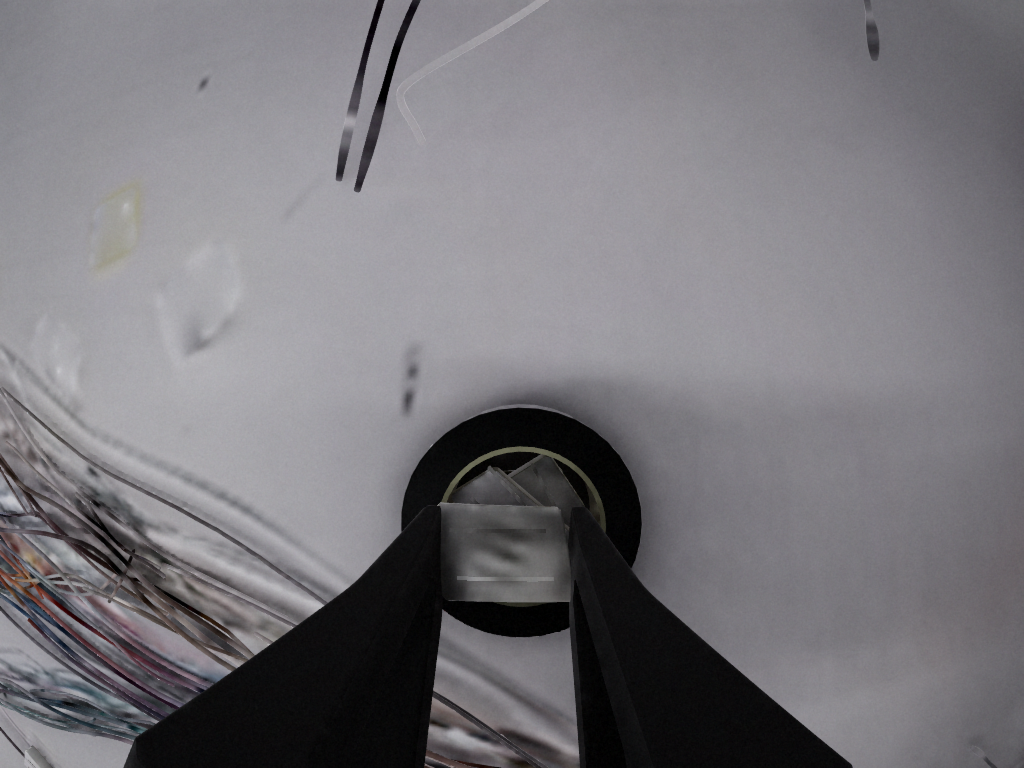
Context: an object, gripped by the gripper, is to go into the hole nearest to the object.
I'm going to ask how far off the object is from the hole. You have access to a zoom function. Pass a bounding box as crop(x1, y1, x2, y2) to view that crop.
crop(220, 370, 600, 750)
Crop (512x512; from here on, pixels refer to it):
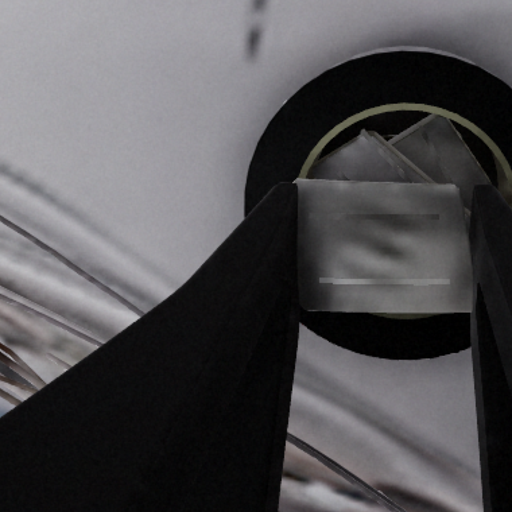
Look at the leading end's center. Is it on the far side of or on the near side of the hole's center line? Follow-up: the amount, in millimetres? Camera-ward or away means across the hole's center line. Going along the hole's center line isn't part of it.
3 mm to the far side
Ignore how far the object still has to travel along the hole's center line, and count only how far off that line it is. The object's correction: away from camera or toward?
Toward the camera.
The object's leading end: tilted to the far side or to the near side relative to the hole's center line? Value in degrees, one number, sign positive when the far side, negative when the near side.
13
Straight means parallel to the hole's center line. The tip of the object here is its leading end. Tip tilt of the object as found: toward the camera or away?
As found, the tip is tilted 13° away from the camera.
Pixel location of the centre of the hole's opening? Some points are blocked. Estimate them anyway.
x=406, y=216
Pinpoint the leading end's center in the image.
x=386, y=242
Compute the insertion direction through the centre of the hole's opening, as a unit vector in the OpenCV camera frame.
[0.02, 0.00, 1.00]
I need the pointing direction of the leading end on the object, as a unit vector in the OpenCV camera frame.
[0.03, 0.23, 0.97]
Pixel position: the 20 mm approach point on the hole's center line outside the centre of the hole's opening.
x=406, y=253
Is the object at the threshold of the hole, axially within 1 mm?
No
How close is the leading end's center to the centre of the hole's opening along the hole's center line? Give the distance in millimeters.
8 mm
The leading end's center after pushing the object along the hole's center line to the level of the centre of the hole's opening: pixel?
x=387, y=229
